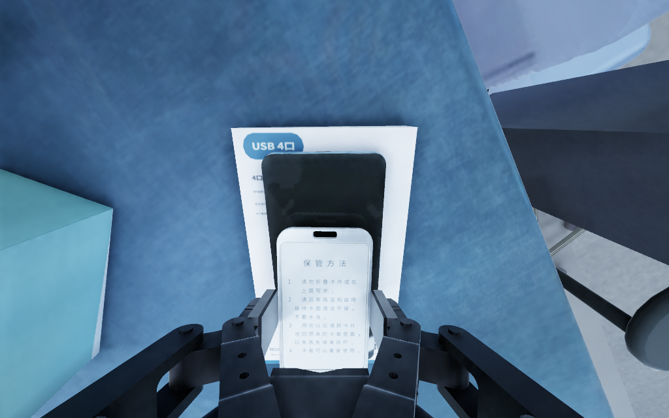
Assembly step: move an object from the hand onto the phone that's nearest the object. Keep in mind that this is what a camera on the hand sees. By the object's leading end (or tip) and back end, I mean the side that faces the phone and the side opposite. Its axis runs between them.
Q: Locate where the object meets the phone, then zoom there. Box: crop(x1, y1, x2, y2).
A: crop(130, 68, 480, 418)
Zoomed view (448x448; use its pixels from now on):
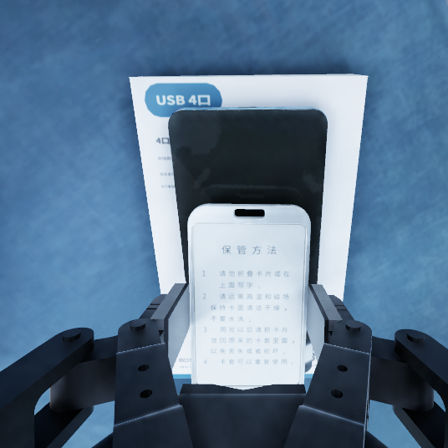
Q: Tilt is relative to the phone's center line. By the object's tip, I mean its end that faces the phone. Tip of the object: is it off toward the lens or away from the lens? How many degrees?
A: Away from the lens, 10.9°
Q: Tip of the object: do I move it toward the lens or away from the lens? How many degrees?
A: Toward the lens, 10.9°
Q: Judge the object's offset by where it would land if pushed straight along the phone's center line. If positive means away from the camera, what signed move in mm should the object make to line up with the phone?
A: -6.2 mm
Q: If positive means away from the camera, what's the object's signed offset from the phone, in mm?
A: +6.2 mm
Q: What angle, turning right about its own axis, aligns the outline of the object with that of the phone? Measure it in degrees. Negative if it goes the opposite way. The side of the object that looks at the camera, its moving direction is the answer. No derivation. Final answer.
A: -1.5
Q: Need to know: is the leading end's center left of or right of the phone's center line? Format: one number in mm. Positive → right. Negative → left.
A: -0.2
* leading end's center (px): (248, 299)
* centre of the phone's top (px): (251, 264)
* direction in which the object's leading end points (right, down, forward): [-0.02, -0.16, 0.99]
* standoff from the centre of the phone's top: 19.1 mm
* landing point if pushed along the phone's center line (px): (250, 274)
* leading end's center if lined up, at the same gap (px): (249, 289)
